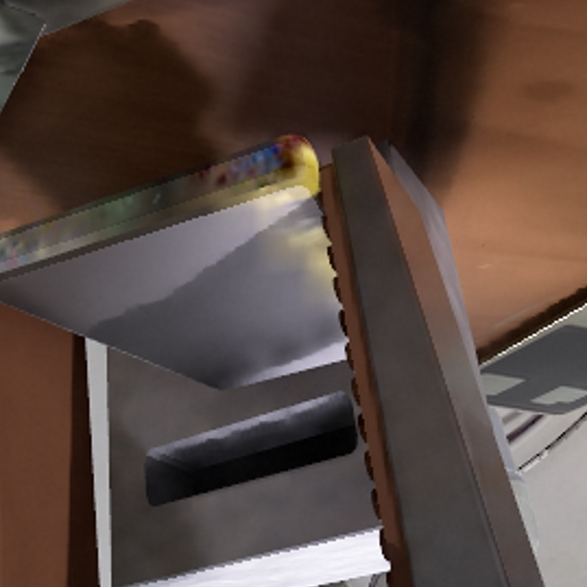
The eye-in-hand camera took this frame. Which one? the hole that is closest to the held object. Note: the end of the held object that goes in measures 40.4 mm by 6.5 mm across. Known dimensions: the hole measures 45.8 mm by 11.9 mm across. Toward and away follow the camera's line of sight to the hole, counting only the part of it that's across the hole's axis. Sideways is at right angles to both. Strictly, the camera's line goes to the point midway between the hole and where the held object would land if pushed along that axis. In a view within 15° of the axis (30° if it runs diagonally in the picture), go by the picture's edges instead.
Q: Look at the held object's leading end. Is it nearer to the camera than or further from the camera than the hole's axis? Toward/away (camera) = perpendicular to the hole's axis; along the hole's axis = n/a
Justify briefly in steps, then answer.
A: Leading end at x=312, y=353, hole at x=244, y=451
Gap along the axis ≈ 5.2 mm
Pushed straight in, it lands at x=324, y=362
Its miss has a component of 25.8 px nearer to the camera
Scale that way ≈ 4.49 px/mm
Offset = 25.8 / 4.49 = 5.7 mm
Answer: nearer

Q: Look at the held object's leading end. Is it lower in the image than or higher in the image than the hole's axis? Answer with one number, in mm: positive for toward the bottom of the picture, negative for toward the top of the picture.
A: -21.6

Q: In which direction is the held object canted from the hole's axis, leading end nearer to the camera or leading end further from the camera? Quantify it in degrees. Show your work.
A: Leading end at x=312, y=353
50 mm back along its center line: x=183, y=258
If it were straight, that would be at x=146, y=236
The difference has a component of 39.8 px nearer to the camera
At about 5.27 px/mm, that's 39.8 / 5.27 = 7.6 mm
Its rear end leans asin(7.6 / 50) = 9° that way, so its leading end points further from the camera
Answer: further, 9 degrees

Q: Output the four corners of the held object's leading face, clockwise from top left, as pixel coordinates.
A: x=218, y=362, x=406, y=309, x=413, y=344, x=223, y=394

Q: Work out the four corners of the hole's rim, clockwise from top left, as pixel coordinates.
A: x=144, y=451, x=350, y=388, x=360, y=451, x=146, y=509

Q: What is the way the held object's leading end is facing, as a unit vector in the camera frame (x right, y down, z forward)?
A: [0.39, 0.30, 0.87]

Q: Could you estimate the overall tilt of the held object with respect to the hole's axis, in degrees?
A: 9 degrees
